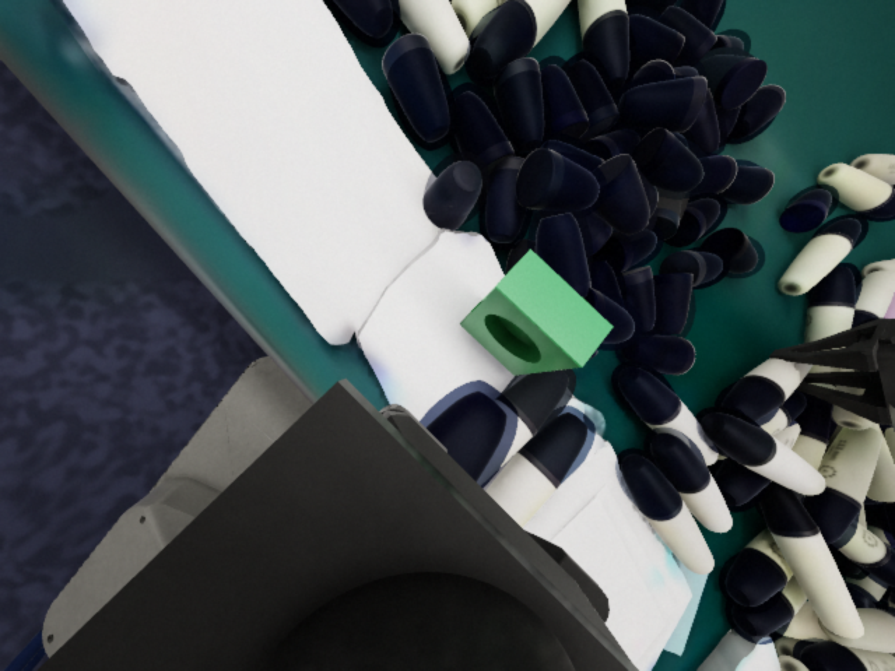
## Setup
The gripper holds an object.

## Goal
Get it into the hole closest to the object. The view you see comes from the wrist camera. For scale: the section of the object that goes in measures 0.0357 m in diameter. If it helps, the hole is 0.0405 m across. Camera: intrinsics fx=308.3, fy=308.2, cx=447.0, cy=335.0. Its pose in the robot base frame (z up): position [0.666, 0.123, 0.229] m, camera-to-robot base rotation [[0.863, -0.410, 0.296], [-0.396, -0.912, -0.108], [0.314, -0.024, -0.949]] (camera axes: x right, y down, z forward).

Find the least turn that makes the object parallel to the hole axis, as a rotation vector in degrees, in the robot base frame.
[0, -1, 1]
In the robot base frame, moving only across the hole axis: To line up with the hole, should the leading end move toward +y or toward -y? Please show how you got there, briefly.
Move to the right ≈ -14.0 mm, along [0.33, -0.85, 0.41]
Move further from the camera ≈ 19.8 mm, along [0.15, -0.38, -0.91]
y: -14.0 × -0.85 + 19.8 × -0.38 = 4.4 mm
=> +y
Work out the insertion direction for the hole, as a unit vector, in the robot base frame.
[0.93, 0.36, 0.00]
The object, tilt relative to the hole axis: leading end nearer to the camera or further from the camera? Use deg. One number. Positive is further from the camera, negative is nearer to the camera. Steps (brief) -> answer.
If it were straight, the object would be seen about 78° from end-on
It's seen about 77° from end-on
Its tail end leans 78 - 77 = 1° nearer to the camera, so its leading end points further from the camera
=> 1
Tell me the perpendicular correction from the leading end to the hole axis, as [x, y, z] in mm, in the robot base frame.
[-1.7, 4.4, -23.8]
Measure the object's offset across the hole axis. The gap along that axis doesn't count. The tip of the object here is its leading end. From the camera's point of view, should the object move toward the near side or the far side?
Toward the far side.
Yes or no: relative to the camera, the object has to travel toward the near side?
No
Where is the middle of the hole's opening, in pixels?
(511, 339)
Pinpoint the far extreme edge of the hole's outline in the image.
(504, 348)
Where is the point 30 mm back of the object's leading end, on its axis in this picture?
(458, 444)
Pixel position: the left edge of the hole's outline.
(484, 317)
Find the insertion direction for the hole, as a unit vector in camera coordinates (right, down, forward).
[0.66, -0.71, 0.24]
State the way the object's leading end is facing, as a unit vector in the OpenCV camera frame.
[0.67, -0.70, 0.26]
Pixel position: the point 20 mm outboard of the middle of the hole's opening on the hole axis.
(489, 364)
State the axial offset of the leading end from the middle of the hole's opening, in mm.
34.8 mm
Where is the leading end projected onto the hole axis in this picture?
(473, 383)
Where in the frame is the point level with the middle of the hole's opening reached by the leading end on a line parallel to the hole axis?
(540, 345)
